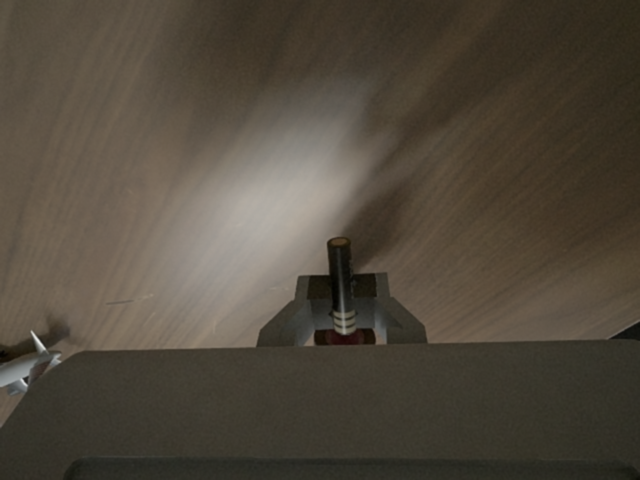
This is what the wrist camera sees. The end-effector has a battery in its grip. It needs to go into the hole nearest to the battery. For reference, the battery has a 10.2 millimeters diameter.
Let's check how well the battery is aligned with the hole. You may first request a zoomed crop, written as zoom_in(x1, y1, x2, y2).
zoom_in(270, 260, 420, 410)
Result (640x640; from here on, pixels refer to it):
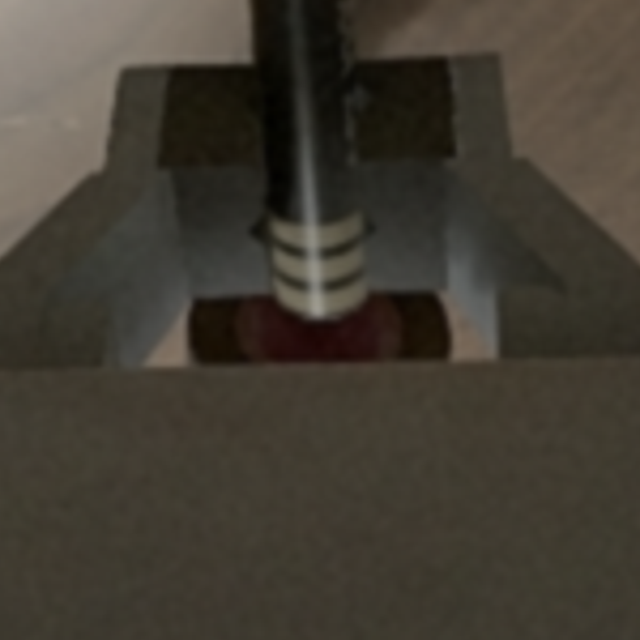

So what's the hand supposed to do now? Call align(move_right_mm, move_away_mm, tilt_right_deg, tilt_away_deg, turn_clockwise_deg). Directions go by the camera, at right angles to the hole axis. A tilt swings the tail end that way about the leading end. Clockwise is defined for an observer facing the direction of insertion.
align(-0.3, 3.6, 7, -10, 0)
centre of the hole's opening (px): [319, 325]
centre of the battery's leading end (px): [323, 299]
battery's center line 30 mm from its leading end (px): [304, 53]
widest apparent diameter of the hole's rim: 134 px
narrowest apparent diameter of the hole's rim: 101 px
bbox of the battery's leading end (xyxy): [276, 270, 371, 329]
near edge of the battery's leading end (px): [320, 329]
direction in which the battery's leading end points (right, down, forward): [0.09, 0.90, 0.42]
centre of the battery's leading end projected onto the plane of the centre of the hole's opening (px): [320, 350]
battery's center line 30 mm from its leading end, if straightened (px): [338, 82]
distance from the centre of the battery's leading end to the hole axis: 3.6 mm
